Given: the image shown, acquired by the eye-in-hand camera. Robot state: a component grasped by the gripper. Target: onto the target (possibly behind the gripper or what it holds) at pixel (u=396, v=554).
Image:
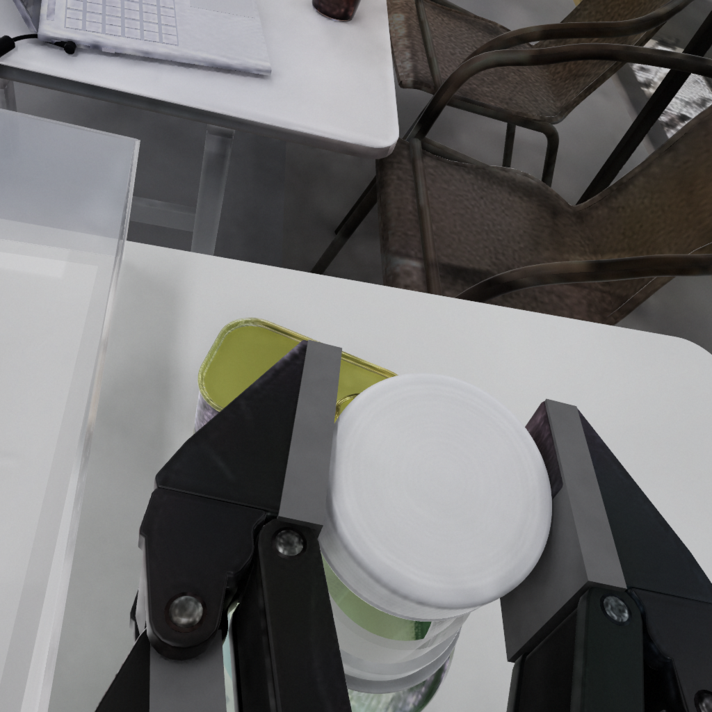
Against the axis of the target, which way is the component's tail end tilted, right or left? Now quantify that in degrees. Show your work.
Leading end at [418, 500]
10 mm back along its center line: [439, 482]
If it were straight, that would be at [441, 474]
The difference has a component of 2.4 px left
At about 5.84 px/mm, that's 2.4 / 5.84 = 0.4 mm
Its tail end leans asin(0.4 / 10) = 2° that way, so its leading end points right
Answer: left, 2°
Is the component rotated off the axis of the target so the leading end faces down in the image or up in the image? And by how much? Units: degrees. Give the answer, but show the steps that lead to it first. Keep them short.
Leading end at [418, 500]
10 mm back along its center line: [439, 482]
If it were straight, that would be at [441, 474]
The difference has a component of 8.4 px down in the image
At about 5.64 px/mm, that's 8.4 / 5.64 = 1.5 mm
Its tail end leans asin(1.5 / 10) = 9° that way, so its leading end points up in the image
Answer: up, 9°
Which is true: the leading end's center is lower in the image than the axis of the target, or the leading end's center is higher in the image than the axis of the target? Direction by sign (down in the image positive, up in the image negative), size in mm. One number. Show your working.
Leading end at [418, 500], target at [396, 554]
Gap along the axis ≈ 18.9 mm
Pushed straight on, it lands at [384, 541]
Its miss has a component of 12.2 px up in the image
Scale that way ≈ 5.0 px/mm
Offset = 12.2 / 5.0 = 2.4 mm
Answer: -2.4
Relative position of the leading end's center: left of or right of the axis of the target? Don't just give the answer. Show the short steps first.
Leading end at [418, 500], target at [396, 554]
Gap along the axis ≈ 18.9 mm
Pushed straight on, it lands at [384, 541]
Its miss has a component of 12.0 px left
Scale that way ≈ 4.91 px/mm
Offset = 12.0 / 4.91 = 2.4 mm
Answer: left
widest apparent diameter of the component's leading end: 233 px
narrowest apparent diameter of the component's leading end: 206 px
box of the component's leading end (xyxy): [307, 396, 523, 621]
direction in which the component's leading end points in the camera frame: [-0.24, 0.47, 0.85]
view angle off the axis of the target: 29°
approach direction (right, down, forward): [-0.28, 0.59, 0.76]
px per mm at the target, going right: 4.9
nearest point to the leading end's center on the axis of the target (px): [433, 515]
